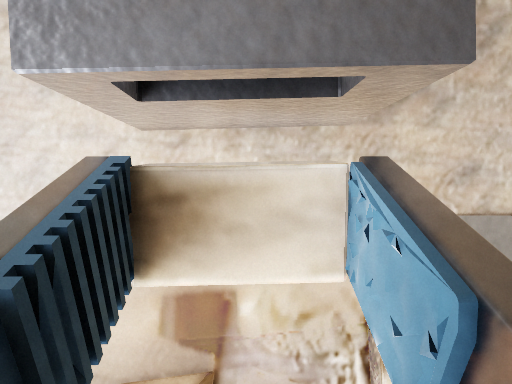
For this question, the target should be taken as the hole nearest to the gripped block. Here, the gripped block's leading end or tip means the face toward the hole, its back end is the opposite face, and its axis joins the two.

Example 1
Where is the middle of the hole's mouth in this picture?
[240, 90]
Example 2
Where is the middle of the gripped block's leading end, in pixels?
[239, 162]
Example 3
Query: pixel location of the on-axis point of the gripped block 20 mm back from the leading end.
[241, 253]
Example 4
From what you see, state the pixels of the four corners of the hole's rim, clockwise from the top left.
[109, 81], [367, 75], [342, 96], [137, 101]
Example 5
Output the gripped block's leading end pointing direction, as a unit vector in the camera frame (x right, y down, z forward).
[-0.02, -0.99, -0.12]
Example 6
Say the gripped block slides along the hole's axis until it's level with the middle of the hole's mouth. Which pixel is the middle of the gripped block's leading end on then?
[236, 93]
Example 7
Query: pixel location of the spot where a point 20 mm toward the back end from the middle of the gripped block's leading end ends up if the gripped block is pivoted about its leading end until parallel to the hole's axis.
[241, 255]
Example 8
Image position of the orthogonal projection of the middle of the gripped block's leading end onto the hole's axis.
[242, 161]
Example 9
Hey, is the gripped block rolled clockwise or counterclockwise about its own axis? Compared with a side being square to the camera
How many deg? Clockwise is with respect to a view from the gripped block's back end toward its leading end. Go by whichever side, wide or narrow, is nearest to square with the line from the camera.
Counterclockwise, 3°
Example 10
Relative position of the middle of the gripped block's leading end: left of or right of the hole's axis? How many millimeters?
Left, 0.7 mm
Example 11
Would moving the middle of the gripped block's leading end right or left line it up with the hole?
Right
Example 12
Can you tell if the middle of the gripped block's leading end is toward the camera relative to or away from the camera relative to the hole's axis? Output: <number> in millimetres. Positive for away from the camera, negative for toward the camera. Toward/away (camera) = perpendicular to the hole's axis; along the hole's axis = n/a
3.0
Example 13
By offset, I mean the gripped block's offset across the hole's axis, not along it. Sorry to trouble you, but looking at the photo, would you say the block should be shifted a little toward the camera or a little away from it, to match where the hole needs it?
toward
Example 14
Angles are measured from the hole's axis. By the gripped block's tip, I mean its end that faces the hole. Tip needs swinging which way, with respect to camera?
Away from the camera.
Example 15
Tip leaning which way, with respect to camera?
Toward the camera.
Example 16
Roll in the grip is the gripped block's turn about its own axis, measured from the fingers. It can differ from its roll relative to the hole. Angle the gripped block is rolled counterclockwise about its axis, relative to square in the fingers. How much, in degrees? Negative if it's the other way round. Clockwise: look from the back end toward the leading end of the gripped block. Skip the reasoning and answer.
1
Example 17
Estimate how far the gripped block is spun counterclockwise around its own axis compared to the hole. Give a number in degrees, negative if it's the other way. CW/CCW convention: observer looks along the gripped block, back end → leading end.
2
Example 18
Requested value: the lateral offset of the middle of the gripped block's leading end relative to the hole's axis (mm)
3.0 mm
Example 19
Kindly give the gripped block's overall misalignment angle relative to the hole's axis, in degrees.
5°
